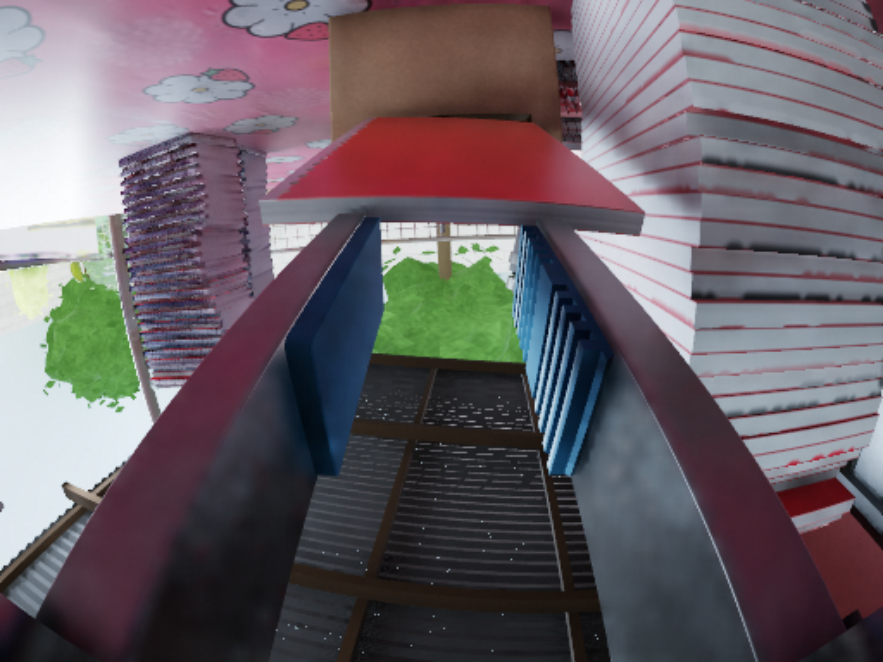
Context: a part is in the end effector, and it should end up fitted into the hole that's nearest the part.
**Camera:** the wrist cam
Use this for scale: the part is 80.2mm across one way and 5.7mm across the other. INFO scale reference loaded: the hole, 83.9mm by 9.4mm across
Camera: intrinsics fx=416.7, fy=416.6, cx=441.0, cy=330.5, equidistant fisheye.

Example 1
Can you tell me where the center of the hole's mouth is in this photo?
(447, 123)

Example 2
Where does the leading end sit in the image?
(450, 123)

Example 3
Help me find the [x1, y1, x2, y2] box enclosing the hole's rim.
[361, 113, 532, 139]

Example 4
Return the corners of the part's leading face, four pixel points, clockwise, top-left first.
(367, 117), (533, 122), (532, 133), (367, 129)

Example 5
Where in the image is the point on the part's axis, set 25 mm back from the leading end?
(450, 130)

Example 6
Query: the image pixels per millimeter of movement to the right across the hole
2.1

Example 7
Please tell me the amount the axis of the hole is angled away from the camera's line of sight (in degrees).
12

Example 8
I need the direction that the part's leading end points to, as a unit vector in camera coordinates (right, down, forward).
[0.01, -0.59, 0.81]

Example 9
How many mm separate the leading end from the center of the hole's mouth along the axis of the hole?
Unclear from nearly end-on: roughly 0 to 8 mm. A side view would settle it.

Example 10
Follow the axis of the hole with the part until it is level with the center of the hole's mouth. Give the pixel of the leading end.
(450, 124)

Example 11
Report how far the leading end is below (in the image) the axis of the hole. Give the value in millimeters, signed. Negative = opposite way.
0.5

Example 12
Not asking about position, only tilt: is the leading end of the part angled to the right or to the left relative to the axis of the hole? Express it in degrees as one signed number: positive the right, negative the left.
0

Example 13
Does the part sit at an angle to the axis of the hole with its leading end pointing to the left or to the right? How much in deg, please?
0°

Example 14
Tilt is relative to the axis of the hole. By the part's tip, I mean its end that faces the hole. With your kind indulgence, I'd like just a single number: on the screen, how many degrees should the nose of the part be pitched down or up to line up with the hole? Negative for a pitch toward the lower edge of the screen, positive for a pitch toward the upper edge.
-20°

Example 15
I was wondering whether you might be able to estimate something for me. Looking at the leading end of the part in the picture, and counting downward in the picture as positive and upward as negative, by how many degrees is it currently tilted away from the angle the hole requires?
-20°

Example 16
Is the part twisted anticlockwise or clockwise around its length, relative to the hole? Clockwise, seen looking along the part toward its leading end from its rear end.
clockwise
